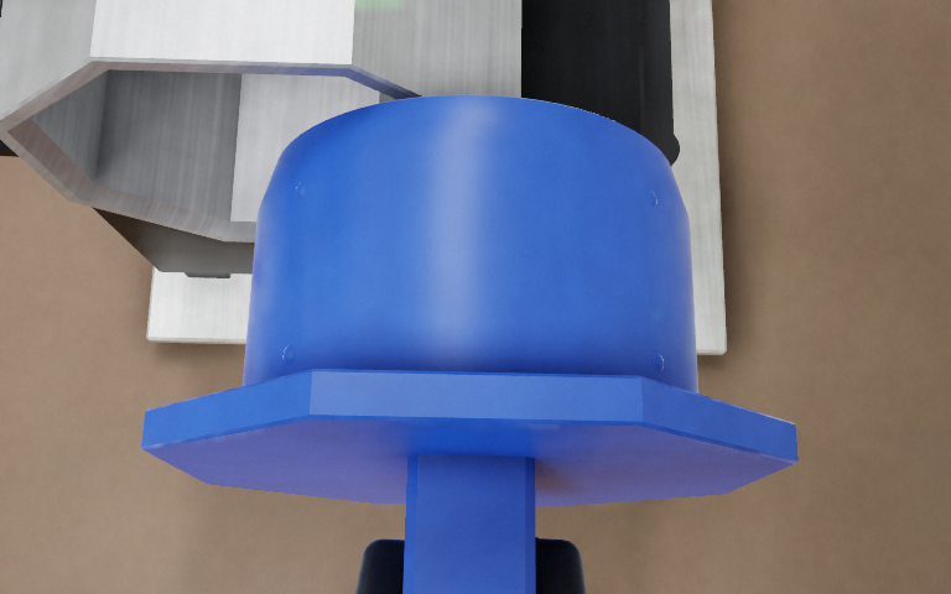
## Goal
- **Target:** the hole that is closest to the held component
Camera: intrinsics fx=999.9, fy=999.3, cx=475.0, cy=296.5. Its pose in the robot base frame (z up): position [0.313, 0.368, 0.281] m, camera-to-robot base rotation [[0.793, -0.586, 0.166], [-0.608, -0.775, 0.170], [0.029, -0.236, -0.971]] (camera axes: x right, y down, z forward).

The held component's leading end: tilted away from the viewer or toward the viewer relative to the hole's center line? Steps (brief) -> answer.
If it were straight, the held component would be seen about 70° from end-on
It's seen about 66° from end-on
Its back end leans 70 - 66 = 4° toward the viewer, so its leading end points away from the viewer
So: away
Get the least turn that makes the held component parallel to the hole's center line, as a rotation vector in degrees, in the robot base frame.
[3, -2, 0]
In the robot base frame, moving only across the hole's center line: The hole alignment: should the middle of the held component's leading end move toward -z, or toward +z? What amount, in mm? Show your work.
Move to the right ≈ -23.8 mm, along [0.78, -0.62, -0.09]
Move away from the viewer ≈ 6.2 mm, along [-0.07, 0.05, -1.00]
z: -23.8 × -0.09 + 6.2 × -1.0 = -4.1 mm
So: -z, 4.1 mm
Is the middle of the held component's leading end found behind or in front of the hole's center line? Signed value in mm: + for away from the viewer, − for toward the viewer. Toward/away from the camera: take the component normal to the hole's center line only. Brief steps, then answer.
Leading end at (474, 189), hole at (272, 174)
Gap along the axis ≈ 2.7 mm
Pushed straight in, it lands at (474, 167)
Its miss has a component of 18.5 px toward the viewer
Scale that way ≈ 2.99 px/mm
Offset = 18.5 / 2.99 = 6.2 mm
So: -6.2
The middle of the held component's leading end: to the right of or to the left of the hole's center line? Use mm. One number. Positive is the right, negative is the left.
23.8
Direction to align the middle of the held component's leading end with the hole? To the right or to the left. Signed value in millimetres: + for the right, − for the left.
-23.8
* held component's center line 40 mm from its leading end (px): (467, 542)
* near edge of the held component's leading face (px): (502, 92)
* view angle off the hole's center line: 70°
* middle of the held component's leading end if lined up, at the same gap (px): (271, 196)
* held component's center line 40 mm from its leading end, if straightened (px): (467, 543)
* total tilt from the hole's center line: 4°
